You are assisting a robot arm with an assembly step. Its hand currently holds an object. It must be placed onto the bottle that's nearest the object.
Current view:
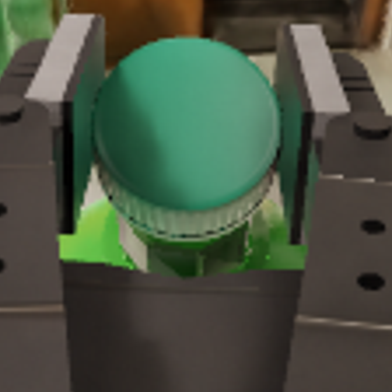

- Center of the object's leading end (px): (185, 154)
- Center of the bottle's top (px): (186, 196)
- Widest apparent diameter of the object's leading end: 181 px
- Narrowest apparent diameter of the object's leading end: 168 px
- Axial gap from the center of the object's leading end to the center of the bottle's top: 0.0129 m
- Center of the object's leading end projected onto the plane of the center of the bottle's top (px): (185, 195)
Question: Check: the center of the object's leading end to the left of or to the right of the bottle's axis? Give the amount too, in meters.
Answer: Left, 0.0003 m
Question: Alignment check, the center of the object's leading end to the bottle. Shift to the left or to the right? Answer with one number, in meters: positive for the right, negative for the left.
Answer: 0.0003
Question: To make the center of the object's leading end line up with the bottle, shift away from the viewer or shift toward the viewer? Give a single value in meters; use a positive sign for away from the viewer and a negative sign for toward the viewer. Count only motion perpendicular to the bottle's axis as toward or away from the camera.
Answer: -0.0004
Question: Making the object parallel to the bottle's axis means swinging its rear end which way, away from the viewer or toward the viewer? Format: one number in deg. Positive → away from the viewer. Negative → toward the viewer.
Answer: 15.6
